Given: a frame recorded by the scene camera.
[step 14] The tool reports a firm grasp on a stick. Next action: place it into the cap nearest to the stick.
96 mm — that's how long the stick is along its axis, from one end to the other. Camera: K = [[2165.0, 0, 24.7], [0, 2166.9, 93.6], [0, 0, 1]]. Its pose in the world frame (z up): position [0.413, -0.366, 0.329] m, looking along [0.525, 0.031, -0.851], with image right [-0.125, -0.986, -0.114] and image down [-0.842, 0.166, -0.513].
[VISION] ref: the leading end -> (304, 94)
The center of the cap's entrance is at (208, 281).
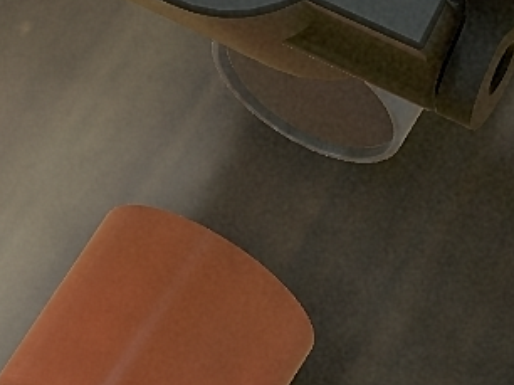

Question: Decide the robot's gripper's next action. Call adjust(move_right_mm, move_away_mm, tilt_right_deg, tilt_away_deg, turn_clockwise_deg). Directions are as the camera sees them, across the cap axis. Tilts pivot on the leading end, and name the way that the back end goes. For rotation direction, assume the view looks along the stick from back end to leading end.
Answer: adjust(2.6, 6.5, 1, 0, 0)
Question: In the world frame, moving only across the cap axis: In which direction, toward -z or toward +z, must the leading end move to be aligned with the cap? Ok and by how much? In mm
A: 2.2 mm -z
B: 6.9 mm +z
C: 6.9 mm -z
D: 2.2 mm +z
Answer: C
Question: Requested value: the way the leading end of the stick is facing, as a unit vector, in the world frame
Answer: [-0.77, 0.64, 0.00]
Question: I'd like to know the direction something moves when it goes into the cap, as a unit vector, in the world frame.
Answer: [-0.76, 0.65, 0.00]
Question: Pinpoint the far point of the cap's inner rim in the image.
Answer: (186, 314)
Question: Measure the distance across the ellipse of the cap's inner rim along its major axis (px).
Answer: 228 px
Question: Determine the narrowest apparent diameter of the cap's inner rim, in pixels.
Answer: 82 px
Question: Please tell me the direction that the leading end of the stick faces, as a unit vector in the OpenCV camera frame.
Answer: [-0.53, 0.75, -0.38]
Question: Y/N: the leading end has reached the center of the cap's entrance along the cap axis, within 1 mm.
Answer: No
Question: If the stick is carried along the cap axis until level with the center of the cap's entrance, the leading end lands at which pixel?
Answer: (200, 251)
